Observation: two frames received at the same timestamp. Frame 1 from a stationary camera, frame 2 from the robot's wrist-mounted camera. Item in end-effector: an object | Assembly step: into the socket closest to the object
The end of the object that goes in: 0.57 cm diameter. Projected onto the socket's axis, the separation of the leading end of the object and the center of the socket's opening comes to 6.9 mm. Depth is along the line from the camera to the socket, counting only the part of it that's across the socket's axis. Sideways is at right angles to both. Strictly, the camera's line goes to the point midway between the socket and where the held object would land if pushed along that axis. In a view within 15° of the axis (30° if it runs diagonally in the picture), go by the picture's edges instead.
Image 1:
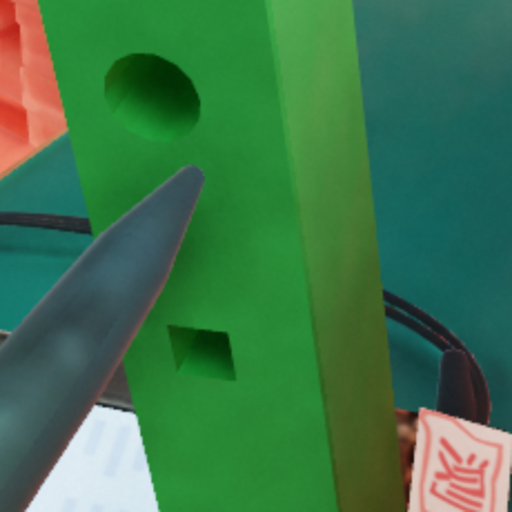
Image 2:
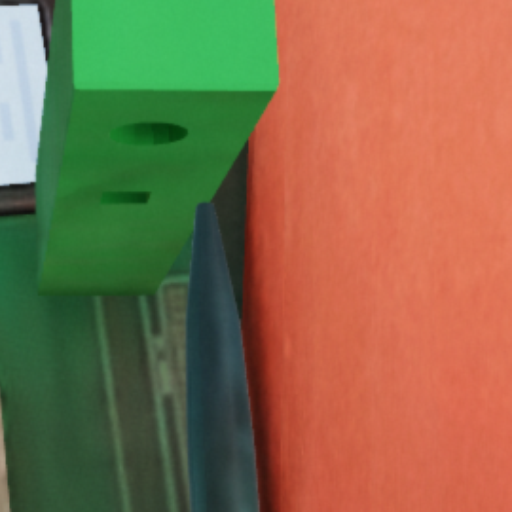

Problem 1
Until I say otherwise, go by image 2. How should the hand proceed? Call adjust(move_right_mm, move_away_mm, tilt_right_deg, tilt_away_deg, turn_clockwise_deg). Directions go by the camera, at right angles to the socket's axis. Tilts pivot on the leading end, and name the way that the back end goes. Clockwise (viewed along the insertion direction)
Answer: adjust(-5.5, -2.8, -1, 6, 0)
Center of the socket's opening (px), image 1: [151, 98]
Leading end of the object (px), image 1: [194, 173]
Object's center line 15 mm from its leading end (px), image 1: [114, 283]
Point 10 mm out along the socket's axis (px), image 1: [102, 169]
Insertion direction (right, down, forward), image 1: [0.38, -0.53, 0.76]
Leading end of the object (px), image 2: [204, 203]
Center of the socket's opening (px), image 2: [148, 134]
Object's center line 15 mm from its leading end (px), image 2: [213, 344]
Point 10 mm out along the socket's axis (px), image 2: [151, 229]
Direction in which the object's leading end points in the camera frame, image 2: [-0.08, -0.94, 0.33]
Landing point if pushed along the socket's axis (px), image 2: [201, 139]
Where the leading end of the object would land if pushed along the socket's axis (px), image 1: [224, 124]
